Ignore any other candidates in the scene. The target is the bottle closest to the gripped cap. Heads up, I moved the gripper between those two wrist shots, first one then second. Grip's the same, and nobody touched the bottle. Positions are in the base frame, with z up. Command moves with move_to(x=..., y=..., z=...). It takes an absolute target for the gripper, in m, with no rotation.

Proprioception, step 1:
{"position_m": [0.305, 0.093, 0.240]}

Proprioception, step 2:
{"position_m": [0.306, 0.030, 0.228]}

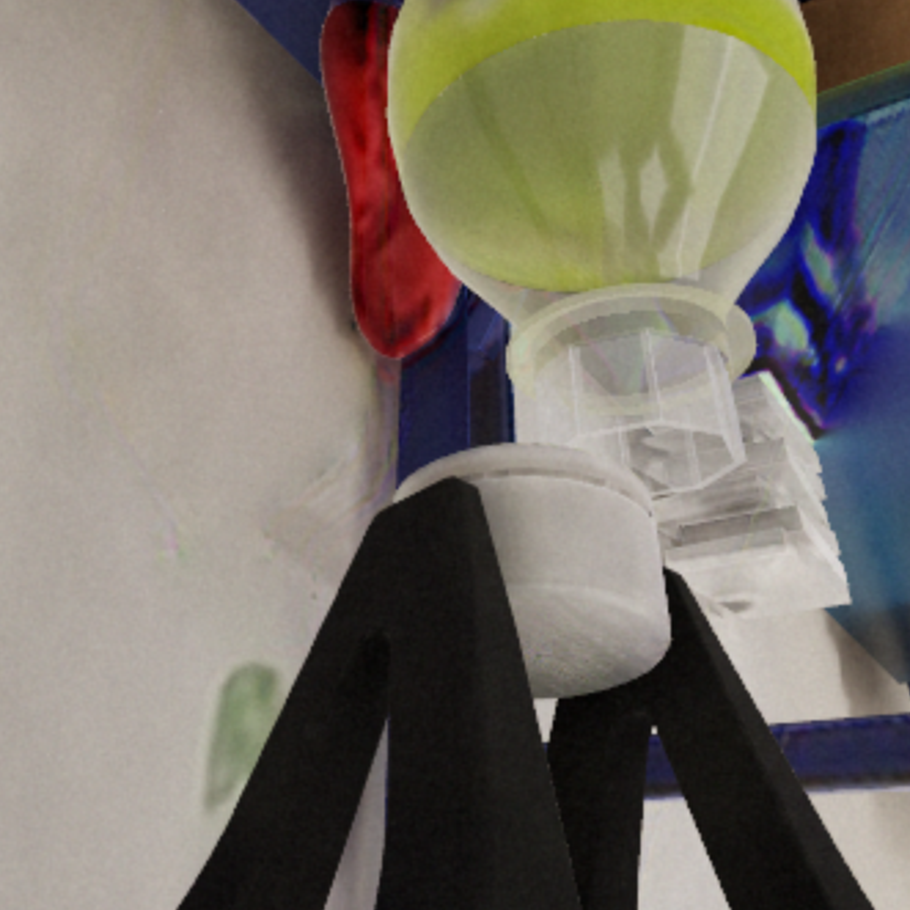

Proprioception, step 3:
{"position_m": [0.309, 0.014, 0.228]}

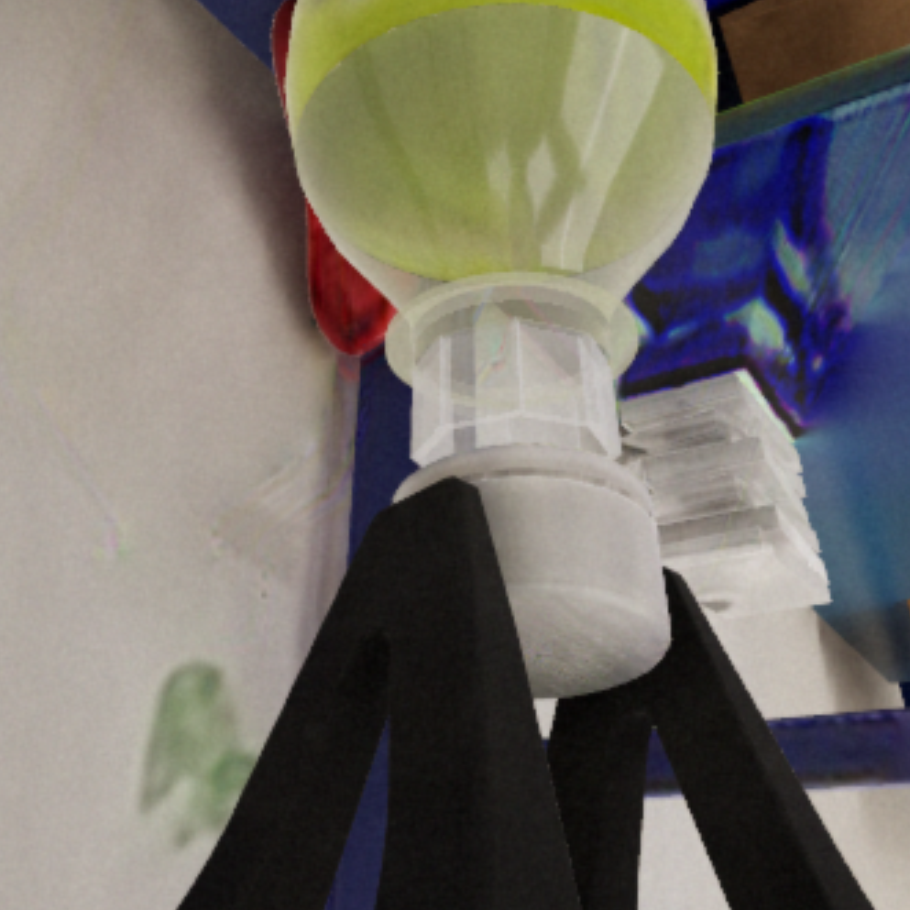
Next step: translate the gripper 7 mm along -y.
move_to(x=0.309, y=0.007, z=0.228)
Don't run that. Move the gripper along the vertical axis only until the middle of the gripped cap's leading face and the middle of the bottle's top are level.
move_to(x=0.309, y=0.014, z=0.223)
